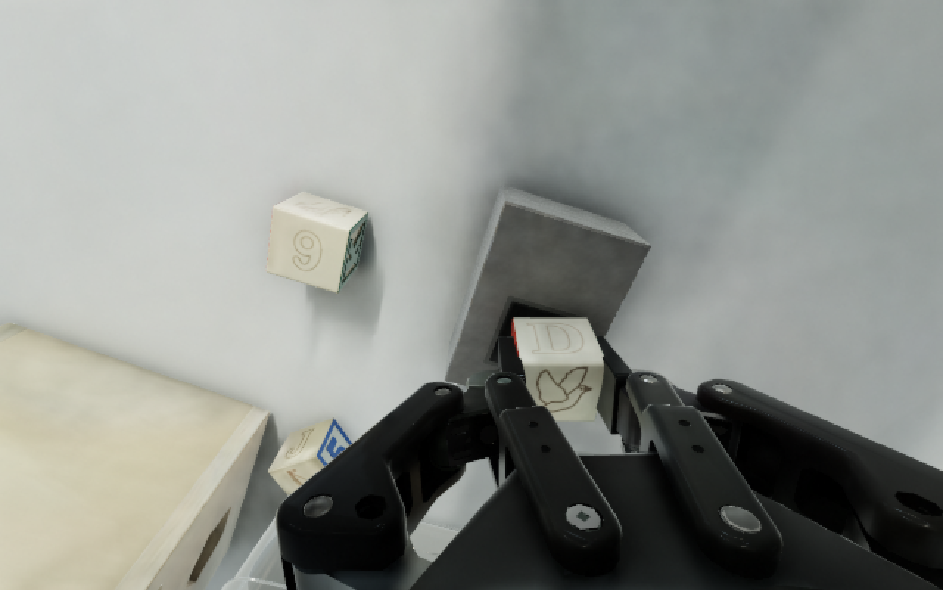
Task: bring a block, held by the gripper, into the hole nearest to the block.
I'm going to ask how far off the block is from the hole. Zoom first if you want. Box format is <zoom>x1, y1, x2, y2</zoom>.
<zoom>440, 240, 640, 440</zoom>
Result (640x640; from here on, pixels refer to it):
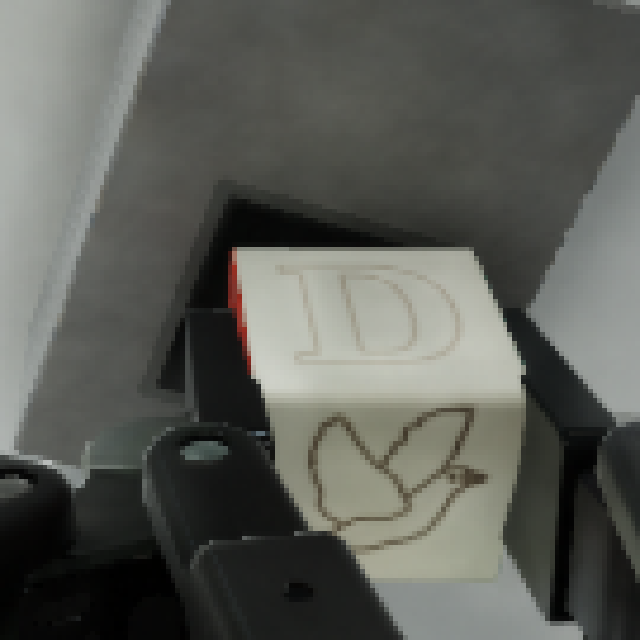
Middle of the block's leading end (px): [340, 337]
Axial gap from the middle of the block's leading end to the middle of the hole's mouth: 2 mm
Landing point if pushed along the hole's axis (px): [339, 330]

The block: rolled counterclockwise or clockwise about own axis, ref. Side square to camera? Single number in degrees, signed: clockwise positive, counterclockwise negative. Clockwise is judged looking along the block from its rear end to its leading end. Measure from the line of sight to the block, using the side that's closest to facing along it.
16
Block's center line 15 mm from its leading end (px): [359, 411]
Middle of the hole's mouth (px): [303, 325]
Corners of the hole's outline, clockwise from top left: [229, 194], [458, 260], [370, 444], [155, 386]

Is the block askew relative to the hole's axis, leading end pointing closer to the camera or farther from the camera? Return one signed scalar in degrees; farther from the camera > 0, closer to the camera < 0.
-5

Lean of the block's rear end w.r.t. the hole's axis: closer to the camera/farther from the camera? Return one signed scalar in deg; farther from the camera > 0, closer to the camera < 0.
5

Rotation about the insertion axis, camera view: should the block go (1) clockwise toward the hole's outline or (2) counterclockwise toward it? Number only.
1

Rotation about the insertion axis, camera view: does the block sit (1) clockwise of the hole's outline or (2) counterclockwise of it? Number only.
2
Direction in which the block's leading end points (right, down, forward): [0.00, -0.50, 0.87]
